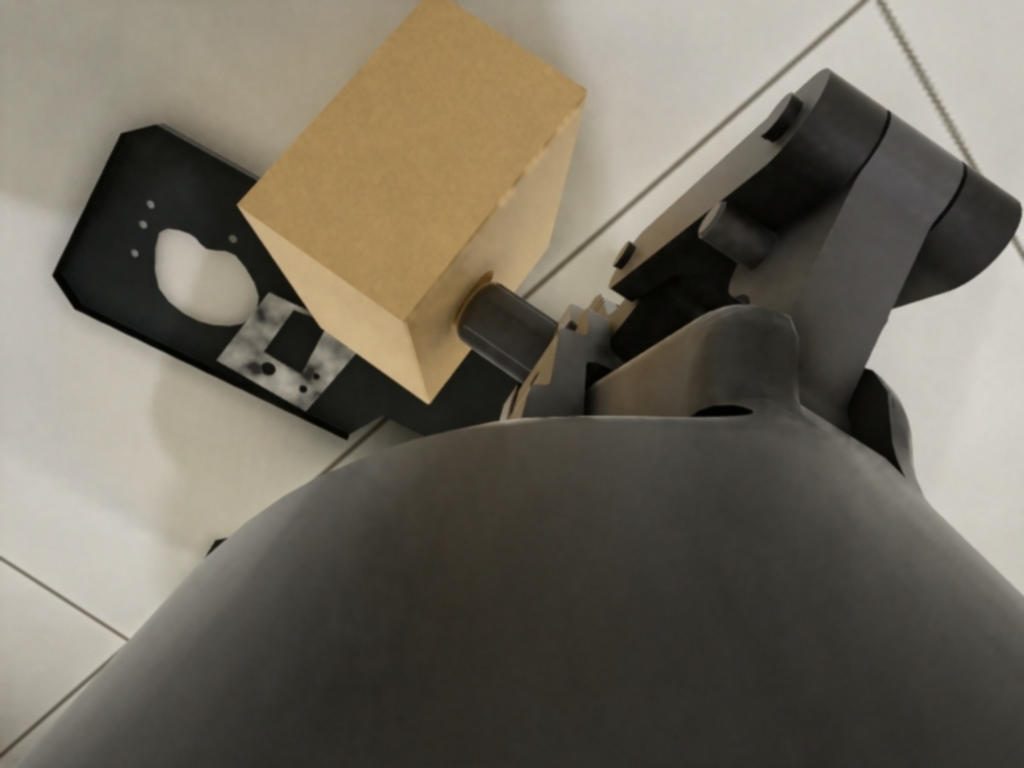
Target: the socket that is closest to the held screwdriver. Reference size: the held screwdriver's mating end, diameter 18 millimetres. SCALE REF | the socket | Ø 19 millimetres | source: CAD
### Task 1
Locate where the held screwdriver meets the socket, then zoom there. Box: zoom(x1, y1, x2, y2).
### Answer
zoom(410, 190, 580, 360)
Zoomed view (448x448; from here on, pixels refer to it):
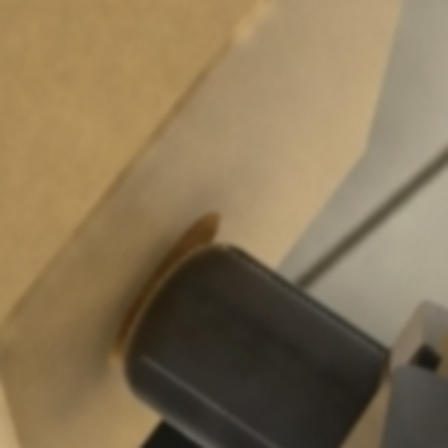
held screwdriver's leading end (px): (159, 304)
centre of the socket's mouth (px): (165, 289)
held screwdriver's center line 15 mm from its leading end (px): (284, 389)
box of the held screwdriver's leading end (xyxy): [110, 234, 207, 372]
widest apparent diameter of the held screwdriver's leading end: 165 px
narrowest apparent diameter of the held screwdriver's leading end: 36 px
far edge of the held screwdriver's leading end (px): (174, 314)
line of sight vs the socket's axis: 78 deg
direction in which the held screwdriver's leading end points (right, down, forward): [-0.82, -0.57, 0.11]
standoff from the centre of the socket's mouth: 1.3 mm
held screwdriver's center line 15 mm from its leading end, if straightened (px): (284, 391)
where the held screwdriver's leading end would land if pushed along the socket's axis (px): (148, 296)
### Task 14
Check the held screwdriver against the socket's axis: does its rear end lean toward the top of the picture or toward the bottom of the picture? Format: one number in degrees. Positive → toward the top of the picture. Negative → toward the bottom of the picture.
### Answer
0
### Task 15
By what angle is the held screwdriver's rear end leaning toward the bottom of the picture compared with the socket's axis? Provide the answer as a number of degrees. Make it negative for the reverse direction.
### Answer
0
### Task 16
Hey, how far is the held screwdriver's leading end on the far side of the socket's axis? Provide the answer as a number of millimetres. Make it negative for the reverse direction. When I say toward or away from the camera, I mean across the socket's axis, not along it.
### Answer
-4.8
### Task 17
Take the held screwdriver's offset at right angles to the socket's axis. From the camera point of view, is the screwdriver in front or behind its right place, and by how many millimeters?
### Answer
In front, 4.8 mm
